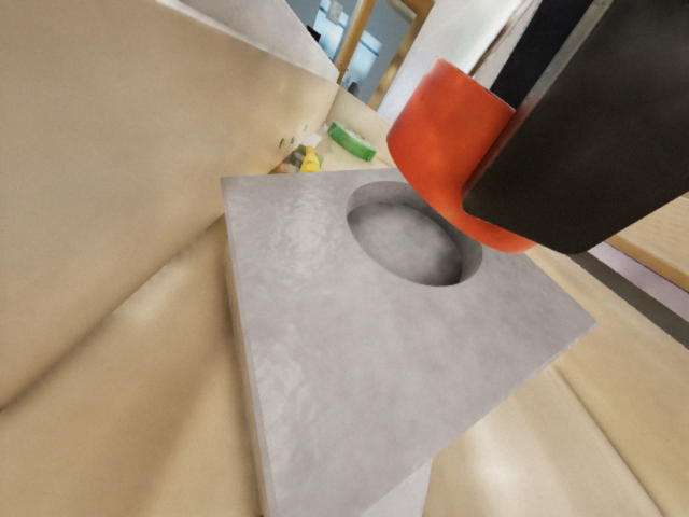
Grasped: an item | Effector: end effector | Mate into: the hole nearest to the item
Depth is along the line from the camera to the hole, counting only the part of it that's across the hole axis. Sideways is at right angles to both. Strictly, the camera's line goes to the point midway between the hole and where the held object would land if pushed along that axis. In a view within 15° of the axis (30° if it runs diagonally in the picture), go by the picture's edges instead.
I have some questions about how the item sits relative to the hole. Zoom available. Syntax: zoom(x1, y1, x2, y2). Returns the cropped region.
zoom(270, 120, 600, 450)
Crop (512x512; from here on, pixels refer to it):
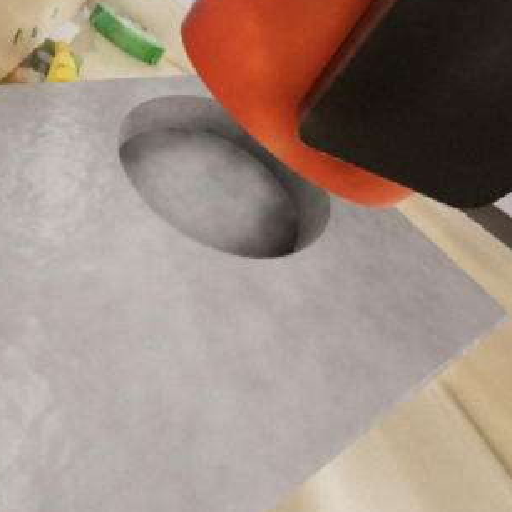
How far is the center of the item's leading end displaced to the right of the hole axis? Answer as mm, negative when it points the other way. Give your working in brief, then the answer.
Leading end at (289, 100), hole at (224, 160)
Gap along the axis ≈ 18.0 mm
Pushed straight in, it lands at (243, 165)
Its miss has a component of 18.9 px right
Scale that way ≈ 4.23 px/mm
Offset = 18.9 / 4.23 = 4.5 mm
=> 4.5
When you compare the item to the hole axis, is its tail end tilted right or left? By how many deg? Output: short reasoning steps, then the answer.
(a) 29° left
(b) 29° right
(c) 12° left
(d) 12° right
Leading end at (289, 100)
10 mm back along its center line: (336, 54)
If it were straight, that would be at (326, 50)
The difference has a component of 11.9 px right
At about 6.04 px/mm, that's 11.9 / 6.04 = 2.0 mm
Its tail end leans asin(2.0 / 10) = 12° that way, so its leading end points left
=> d
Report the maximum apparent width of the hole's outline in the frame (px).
229 px
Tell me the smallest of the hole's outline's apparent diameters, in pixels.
140 px
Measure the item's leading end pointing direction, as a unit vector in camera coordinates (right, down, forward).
[-0.42, 0.55, 0.73]
